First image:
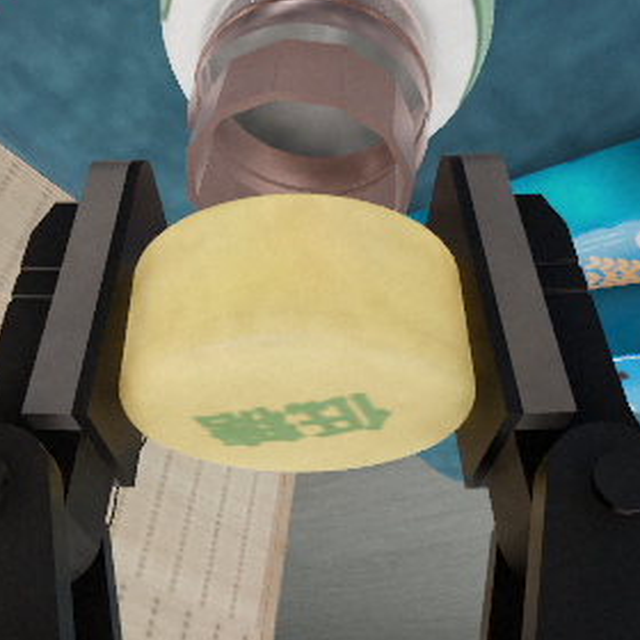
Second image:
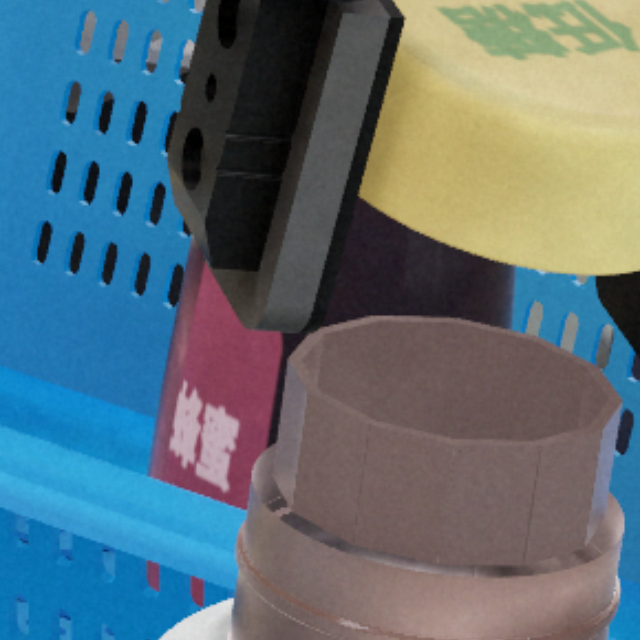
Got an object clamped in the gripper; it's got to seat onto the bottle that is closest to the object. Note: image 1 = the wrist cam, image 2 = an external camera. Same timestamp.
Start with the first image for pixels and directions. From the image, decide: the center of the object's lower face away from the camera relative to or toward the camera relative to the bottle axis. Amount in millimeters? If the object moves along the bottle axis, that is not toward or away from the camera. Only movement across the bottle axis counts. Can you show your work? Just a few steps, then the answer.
The first image: leading end at x=295, y=295, bottle at x=296, y=190
The second image: leading end at x=498, y=175, bottle at x=455, y=379
Let g be the gap along the axis, d the offset away from the first image's camera, and s the offset to the right in the first image
s ≈ 2.0 mm
In the first image it looks 13.1 mm out along the axis: 0.67 g + 0.74 d - 0.01 s = 13.1
In the second image it looks 21.3 mm out along the axis: 0.93 g - 0.36 d + 0.1 s = 21.3
Solving: g = 21.9 mm, d = -2.1 mm
So: 2.1 mm toward
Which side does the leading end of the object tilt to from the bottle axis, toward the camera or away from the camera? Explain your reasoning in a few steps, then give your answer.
If it were straight, the object would be seen about 51° from end-on
It's seen about 58° from end-on
Its tail end leans 58 - 51 = 7° away from the camera, so its leading end points toward the camera
So: toward
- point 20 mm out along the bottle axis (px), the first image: x=280, y=291
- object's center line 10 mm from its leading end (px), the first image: x=295, y=366
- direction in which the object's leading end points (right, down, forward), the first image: [0.01, -0.83, 0.55]
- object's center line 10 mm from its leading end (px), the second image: x=526, y=90
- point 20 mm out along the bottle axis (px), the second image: x=481, y=199
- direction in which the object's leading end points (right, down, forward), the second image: [-0.27, 0.87, 0.41]
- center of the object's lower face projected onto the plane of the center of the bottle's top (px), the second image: x=469, y=372
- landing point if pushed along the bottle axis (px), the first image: x=311, y=181
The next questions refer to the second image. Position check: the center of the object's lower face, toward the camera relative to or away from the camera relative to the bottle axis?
away
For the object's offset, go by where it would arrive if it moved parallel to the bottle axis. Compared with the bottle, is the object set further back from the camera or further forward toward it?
Further back
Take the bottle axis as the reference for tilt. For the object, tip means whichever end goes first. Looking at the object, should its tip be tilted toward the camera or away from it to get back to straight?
toward
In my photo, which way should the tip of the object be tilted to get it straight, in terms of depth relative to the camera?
Toward the camera
